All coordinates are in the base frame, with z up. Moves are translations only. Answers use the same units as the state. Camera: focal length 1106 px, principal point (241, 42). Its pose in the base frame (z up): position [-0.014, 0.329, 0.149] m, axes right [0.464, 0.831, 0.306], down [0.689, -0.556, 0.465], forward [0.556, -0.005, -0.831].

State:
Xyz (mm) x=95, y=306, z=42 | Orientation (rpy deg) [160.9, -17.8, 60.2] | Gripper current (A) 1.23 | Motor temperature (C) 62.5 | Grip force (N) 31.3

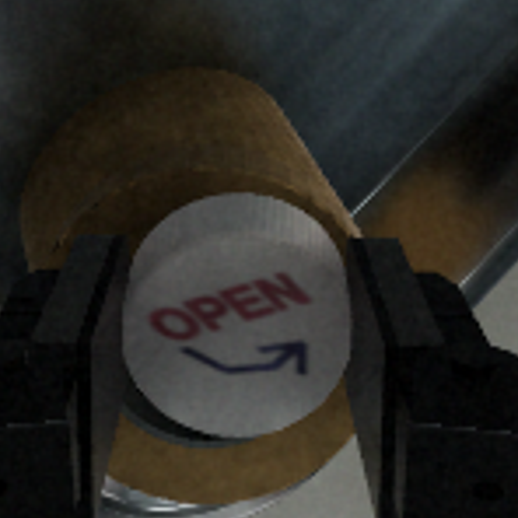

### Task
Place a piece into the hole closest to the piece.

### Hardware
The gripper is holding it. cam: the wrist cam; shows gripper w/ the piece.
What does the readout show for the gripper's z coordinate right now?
42 mm
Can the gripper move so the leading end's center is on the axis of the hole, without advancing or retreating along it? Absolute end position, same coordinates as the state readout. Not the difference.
x=103, y=295, z=45
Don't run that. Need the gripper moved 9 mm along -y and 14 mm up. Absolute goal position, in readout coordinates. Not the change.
x=95, y=297, z=56
